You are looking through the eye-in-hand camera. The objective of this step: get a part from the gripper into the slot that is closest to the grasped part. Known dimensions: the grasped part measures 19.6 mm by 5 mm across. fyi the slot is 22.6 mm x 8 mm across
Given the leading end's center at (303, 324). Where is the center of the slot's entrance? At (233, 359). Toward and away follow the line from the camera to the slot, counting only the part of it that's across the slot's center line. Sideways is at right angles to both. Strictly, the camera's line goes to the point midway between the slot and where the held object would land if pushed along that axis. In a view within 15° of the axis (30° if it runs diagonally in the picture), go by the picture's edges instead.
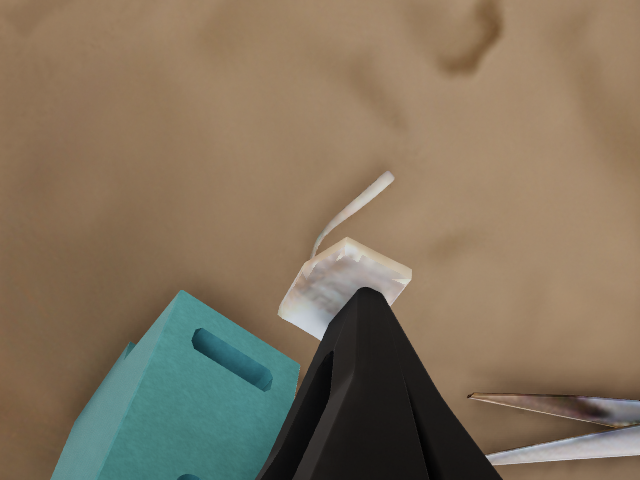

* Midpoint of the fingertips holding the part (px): (356, 304)
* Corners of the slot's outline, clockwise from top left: (197, 324), (274, 372), (269, 394), (189, 345)
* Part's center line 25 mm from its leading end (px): (378, 262)
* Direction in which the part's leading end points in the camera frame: [-0.58, 0.54, 0.61]
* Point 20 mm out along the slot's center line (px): (280, 307)
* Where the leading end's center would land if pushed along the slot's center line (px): (234, 396)
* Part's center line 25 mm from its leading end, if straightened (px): (378, 246)
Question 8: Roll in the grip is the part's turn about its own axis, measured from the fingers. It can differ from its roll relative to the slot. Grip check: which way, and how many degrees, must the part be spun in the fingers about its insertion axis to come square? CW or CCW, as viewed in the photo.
CCW 3°
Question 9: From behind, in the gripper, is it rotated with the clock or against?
with
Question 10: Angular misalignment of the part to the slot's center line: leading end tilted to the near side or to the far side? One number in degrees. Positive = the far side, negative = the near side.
10
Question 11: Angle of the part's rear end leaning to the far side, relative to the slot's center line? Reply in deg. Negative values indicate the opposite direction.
-10
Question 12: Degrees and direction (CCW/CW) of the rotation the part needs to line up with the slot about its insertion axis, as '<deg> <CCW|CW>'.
5 CW
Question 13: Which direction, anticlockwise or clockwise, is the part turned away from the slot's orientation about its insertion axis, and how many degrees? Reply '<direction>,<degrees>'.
anticlockwise,5
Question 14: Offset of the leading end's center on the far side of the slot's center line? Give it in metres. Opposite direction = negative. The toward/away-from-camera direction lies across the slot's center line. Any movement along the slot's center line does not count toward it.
-0.0090
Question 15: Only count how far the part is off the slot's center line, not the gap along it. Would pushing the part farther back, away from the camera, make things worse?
No
